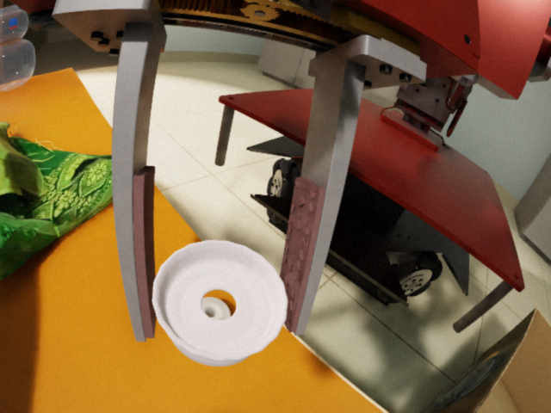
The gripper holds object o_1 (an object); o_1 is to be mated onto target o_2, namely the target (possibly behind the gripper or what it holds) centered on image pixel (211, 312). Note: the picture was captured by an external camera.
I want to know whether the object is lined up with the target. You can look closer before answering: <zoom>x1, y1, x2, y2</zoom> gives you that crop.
<zoom>140, 270, 280, 410</zoom>
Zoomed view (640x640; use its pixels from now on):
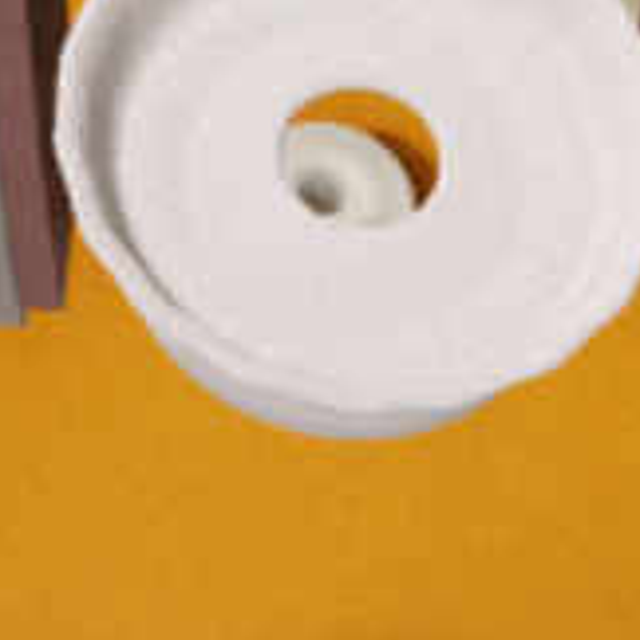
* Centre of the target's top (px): (324, 193)
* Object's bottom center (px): (347, 220)
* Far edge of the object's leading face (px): (379, 31)
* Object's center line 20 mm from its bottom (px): (368, 122)
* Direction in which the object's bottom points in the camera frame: [-0.26, 0.72, 0.65]
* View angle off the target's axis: 27 deg
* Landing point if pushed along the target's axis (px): (346, 225)
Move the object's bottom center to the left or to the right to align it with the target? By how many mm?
Left, 2.5 mm
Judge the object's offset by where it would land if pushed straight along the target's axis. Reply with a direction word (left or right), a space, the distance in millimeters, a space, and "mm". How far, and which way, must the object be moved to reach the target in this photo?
left 2.5 mm
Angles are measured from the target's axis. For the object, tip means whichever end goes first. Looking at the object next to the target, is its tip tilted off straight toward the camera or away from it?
Its tip is tilted off away from the camera.
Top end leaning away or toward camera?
toward
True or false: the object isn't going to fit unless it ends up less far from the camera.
False
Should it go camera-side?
No.
